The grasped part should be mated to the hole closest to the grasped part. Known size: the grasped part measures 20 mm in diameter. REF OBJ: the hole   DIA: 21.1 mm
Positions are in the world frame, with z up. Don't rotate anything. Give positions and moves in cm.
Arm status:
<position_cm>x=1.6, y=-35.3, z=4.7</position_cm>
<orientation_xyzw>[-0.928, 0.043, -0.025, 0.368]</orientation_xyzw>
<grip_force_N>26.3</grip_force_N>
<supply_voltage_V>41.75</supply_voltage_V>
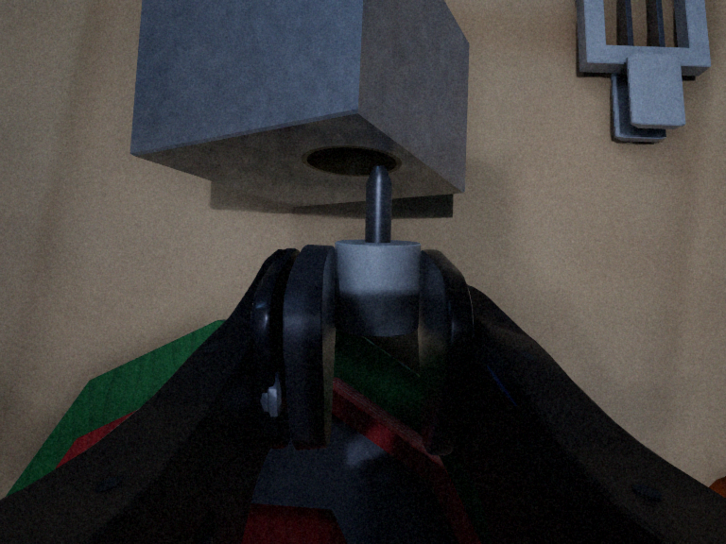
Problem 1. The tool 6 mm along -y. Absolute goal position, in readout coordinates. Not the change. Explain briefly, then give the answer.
Now at x=1.6, y=-35.3, z=4.7
Move by x=0.0, y=-0.6, z=0.0
x: 1.6 + 0.0 = 1.6
y: -35.3 - 0.6 = -35.9
z: 4.7 + 0.0 = 4.7
Answer: x=1.6, y=-35.9, z=4.7
